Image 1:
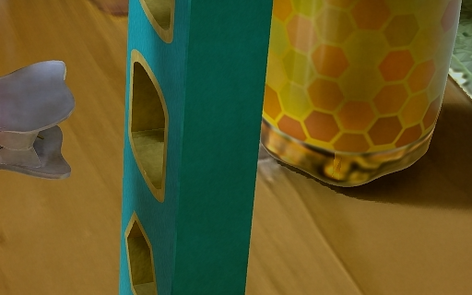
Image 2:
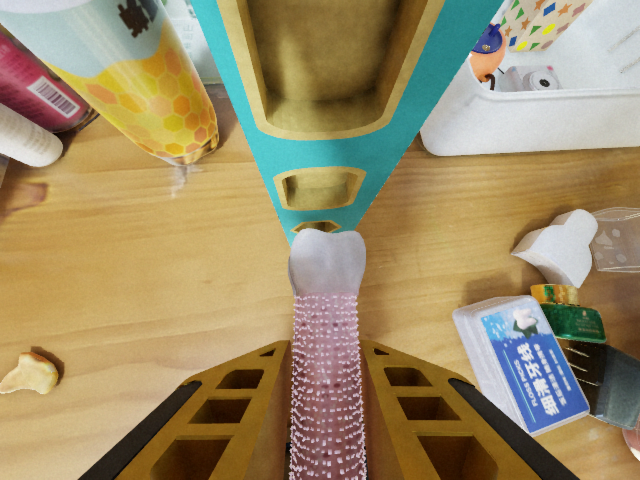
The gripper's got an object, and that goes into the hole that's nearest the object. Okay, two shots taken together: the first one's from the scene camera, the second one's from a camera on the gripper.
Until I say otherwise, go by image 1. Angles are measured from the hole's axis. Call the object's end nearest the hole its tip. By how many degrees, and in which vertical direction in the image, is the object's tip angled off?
3° down
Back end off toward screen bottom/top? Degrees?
Toward screen top, 3°
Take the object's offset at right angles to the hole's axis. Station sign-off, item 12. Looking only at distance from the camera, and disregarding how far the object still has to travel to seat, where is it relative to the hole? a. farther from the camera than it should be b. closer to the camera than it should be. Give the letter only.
b
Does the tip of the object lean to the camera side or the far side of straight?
It leans to the camera side, by 3°.
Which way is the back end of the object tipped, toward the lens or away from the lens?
Away from the lens
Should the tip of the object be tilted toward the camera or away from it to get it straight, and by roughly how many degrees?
Away from the camera, 3°
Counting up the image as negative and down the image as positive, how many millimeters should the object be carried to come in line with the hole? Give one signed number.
+5.3 mm
